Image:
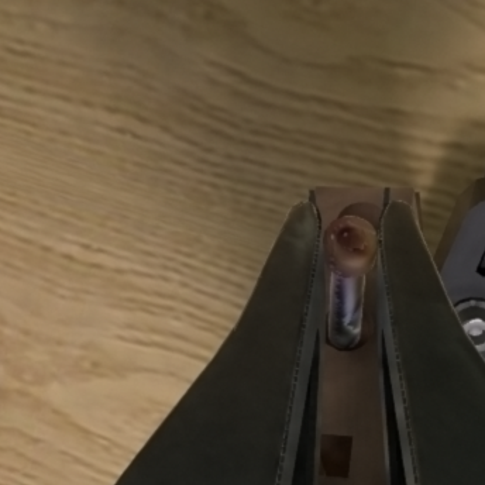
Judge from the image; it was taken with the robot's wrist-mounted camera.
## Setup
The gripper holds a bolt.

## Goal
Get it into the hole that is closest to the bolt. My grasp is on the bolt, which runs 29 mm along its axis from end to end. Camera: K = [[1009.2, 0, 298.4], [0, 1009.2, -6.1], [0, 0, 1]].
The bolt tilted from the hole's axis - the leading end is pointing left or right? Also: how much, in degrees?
9° left

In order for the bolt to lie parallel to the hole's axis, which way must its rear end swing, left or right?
Left

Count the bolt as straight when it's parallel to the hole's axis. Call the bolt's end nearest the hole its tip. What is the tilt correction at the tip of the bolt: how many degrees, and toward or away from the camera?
2° toward the camera

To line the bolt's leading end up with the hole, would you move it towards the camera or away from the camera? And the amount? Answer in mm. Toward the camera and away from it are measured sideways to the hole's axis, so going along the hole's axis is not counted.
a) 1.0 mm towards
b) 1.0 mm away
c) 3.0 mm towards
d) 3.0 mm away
d

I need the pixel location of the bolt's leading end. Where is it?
(344, 335)

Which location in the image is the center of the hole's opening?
(346, 326)

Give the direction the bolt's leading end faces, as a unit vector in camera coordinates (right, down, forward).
[0.00, 0.76, 0.64]

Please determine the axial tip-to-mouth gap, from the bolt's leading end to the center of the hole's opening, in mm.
2.3

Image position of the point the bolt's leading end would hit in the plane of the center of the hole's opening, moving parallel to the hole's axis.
(346, 342)

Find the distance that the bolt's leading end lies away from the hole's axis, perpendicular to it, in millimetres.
3.1
